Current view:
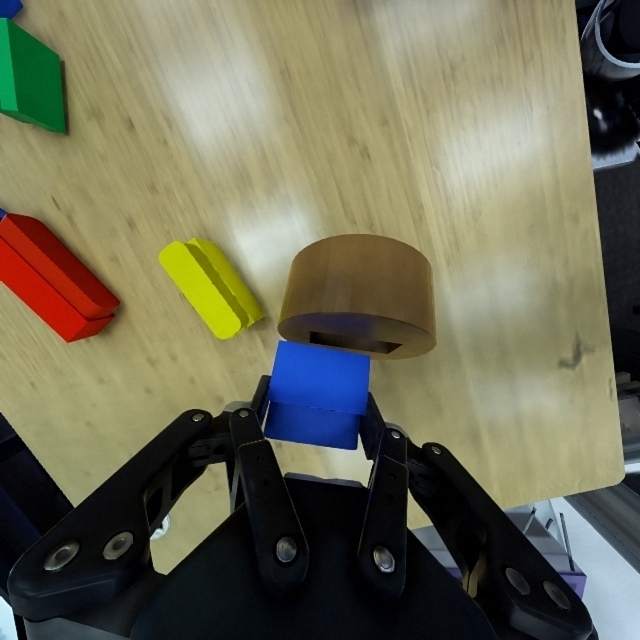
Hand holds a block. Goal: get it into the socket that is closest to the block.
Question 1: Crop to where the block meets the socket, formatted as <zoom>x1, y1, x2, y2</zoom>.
<zoom>210, 200, 480, 470</zoom>
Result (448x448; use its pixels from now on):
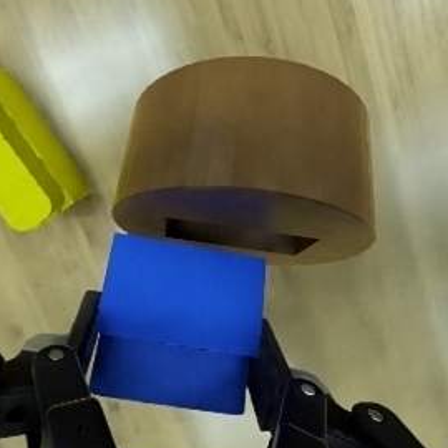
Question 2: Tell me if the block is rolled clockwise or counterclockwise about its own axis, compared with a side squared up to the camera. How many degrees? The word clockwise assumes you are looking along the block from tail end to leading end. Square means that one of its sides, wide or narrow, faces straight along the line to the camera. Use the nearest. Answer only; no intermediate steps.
Clockwise, 6°
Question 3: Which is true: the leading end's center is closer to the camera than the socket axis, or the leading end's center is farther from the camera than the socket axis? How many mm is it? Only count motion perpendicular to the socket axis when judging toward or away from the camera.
Can't tell exactly from this view: probably between 8 mm closer and 4 mm farther. A closer look or another angle would help.
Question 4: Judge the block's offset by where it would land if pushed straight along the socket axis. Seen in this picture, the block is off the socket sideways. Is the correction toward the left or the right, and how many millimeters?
Toward the right, 21 mm
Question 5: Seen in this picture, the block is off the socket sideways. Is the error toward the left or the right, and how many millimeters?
Toward the left, 21 mm
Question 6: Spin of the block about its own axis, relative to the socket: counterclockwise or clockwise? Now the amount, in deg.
Clockwise, 5°
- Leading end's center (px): [186, 252]
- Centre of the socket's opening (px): [235, 238]
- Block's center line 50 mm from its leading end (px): [168, 375]
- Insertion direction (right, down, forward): [0.14, -0.92, 0.36]
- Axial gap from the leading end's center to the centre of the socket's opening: 9 mm
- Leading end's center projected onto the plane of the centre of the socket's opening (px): [189, 233]
